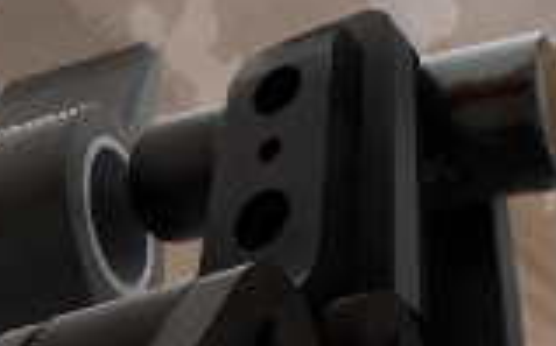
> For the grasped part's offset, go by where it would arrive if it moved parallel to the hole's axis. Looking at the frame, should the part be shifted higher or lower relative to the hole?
Lower
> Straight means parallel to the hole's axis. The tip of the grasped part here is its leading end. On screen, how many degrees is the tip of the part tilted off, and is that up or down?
4.8°, up
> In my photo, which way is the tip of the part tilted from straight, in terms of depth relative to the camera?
Away from the camera
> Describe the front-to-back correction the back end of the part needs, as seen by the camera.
Leaning away from the camera
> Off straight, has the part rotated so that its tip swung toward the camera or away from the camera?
Away from the camera
